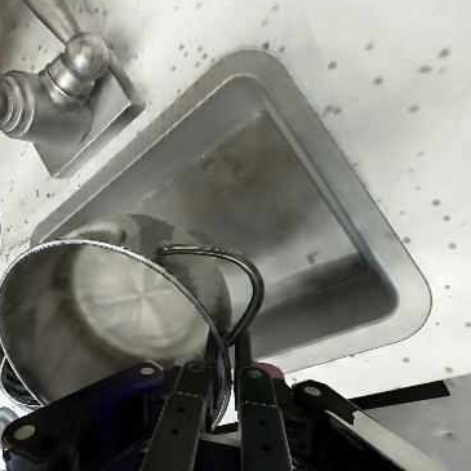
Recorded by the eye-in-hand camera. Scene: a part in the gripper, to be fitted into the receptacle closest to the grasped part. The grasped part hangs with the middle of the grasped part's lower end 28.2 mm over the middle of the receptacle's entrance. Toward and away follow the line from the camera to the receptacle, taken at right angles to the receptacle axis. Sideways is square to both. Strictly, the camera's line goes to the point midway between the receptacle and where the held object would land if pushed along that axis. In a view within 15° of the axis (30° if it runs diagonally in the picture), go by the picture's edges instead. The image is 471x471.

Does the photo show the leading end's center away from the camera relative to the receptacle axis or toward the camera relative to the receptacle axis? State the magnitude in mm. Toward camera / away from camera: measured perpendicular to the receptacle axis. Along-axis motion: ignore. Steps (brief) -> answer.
Leading end at (143, 294), receptacle at (171, 269)
Gap along the axis ≈ 28.2 mm
Pushed straight in, it lands at (162, 281)
Its miss has a component of 13.9 px away from the camera
Scale that way ≈ 1.16 px/mm
Offset = 13.9 / 1.16 = 12.0 mm
Final answer: 12.0 mm away
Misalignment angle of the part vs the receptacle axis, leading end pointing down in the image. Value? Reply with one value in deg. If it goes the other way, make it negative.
-13
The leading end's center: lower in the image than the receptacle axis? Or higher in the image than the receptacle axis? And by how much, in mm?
3.5 mm lower
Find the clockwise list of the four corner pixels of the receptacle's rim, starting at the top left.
(35, 246), (248, 63), (410, 310), (121, 403)
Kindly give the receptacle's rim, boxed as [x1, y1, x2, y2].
[35, 63, 410, 403]
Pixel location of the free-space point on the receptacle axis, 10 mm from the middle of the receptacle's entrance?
(165, 273)
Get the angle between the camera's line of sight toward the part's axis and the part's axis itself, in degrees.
38
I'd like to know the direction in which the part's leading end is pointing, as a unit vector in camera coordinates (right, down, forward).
[0.33, -0.36, 0.87]
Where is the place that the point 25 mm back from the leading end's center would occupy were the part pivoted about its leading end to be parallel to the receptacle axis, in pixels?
(122, 309)
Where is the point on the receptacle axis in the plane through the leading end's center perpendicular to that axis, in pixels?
(152, 281)
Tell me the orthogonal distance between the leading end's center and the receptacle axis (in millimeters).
12.5
